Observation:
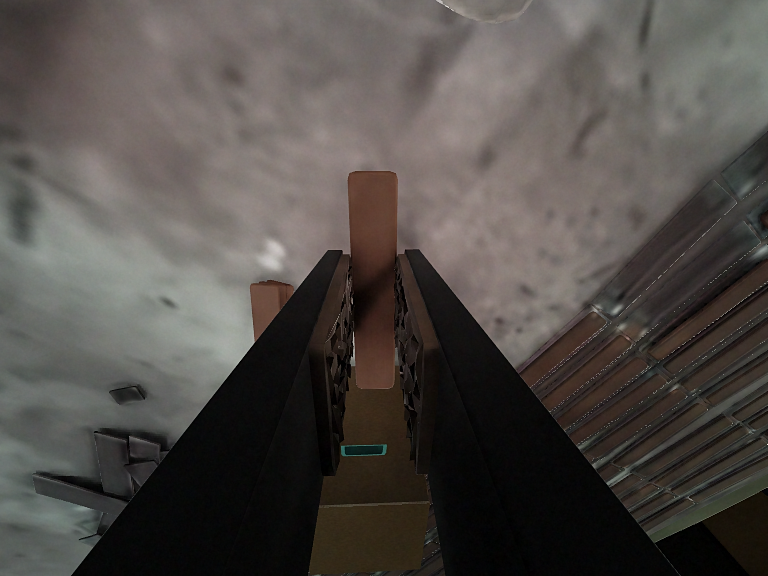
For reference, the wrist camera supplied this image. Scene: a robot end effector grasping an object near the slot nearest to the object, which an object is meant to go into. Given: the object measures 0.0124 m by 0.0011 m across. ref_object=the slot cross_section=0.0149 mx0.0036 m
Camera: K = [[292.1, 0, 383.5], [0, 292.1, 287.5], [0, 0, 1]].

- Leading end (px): (375, 388)
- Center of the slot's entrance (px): (363, 450)
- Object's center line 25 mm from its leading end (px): (374, 320)
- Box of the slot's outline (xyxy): [344, 445, 383, 455]
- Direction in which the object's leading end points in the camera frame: [0.00, 0.93, 0.37]
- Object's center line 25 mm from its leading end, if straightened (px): (375, 323)
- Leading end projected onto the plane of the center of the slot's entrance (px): (374, 455)
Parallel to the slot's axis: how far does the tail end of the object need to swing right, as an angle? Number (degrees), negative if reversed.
0.9
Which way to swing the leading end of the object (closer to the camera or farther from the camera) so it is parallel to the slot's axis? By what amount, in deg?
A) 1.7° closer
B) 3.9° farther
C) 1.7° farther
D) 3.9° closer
B
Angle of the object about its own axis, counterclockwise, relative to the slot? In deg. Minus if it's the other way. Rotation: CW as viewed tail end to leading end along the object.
-2.2
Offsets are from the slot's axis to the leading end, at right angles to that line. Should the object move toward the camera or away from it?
away
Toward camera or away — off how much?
2 mm toward the camera.
